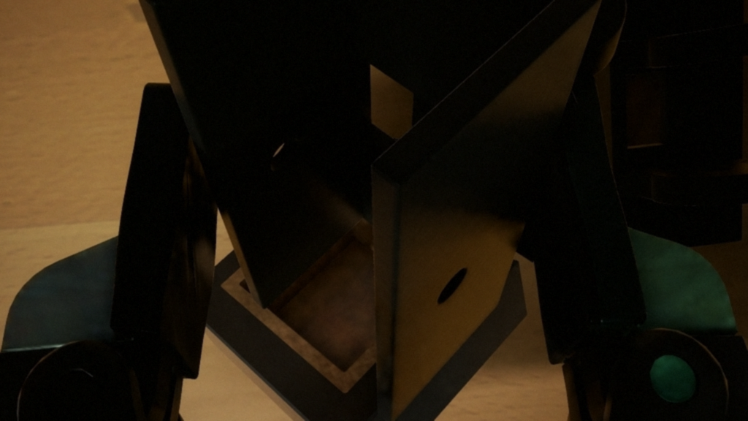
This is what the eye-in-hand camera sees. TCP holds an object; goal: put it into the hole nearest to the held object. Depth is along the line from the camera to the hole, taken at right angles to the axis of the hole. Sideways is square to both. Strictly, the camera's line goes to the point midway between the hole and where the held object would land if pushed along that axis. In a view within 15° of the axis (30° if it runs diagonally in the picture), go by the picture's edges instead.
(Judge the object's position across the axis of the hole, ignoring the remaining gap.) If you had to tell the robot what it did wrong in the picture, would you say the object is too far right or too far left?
I'd say it's too far right.

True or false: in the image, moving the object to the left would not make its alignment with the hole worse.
True

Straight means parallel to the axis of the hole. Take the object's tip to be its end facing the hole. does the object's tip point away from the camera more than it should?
yes

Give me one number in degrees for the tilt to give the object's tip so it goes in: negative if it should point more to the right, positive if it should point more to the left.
-8°

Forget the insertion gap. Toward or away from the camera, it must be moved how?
Away from the camera

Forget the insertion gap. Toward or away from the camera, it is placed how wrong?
Too much toward the camera
